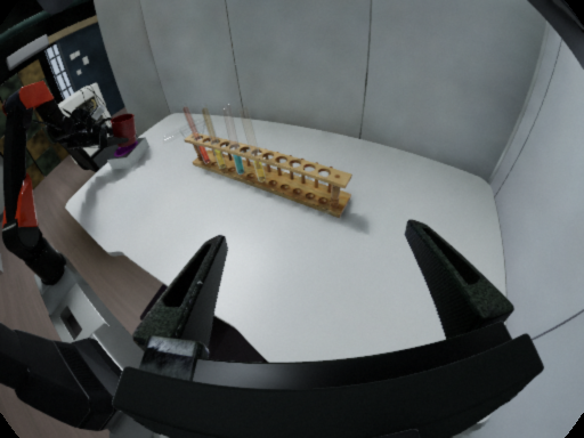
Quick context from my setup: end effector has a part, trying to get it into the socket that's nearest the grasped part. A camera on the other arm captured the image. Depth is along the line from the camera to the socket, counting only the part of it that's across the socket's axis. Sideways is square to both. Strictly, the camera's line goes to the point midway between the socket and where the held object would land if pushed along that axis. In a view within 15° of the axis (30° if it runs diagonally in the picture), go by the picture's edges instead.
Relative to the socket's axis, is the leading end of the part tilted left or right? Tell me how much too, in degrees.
13 degrees left
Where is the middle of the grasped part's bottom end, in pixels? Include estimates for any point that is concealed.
[126, 142]
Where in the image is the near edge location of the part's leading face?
[128, 146]
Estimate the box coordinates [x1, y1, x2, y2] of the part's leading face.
[117, 137, 136, 147]
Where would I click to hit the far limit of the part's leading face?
[125, 139]
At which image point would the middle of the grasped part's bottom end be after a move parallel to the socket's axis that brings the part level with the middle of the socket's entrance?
[128, 146]
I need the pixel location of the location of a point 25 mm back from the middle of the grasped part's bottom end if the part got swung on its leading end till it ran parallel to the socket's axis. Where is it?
[123, 136]
